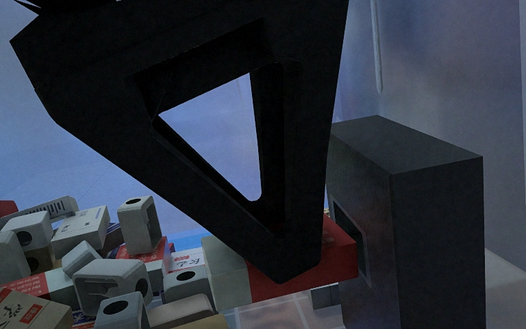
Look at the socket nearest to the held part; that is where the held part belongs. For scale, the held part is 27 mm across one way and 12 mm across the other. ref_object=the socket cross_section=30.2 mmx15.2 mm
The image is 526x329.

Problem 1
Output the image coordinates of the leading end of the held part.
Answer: (340, 241)
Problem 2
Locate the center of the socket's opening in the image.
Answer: (348, 235)
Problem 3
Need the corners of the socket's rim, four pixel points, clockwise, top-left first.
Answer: (332, 199), (362, 234), (366, 278), (337, 237)
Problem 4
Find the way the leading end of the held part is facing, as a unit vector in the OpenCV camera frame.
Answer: [0.96, -0.17, 0.20]
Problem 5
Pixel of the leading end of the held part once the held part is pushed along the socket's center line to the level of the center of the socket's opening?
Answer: (350, 239)
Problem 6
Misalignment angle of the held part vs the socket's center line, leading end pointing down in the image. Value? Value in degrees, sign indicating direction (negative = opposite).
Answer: -0.7
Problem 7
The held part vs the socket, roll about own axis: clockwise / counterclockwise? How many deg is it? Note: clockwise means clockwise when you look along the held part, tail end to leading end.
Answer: 0.0 degrees
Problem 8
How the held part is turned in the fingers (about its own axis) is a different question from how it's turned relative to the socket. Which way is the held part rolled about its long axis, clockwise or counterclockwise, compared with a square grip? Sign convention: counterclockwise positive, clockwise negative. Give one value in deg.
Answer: -1.6
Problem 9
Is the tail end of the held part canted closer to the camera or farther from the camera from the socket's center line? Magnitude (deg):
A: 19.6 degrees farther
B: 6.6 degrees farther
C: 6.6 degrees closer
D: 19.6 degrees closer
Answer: C
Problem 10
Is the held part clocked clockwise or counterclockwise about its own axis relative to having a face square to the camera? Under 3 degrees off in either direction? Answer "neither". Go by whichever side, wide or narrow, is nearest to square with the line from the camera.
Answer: clockwise
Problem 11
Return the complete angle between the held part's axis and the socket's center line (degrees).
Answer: 6.7 degrees
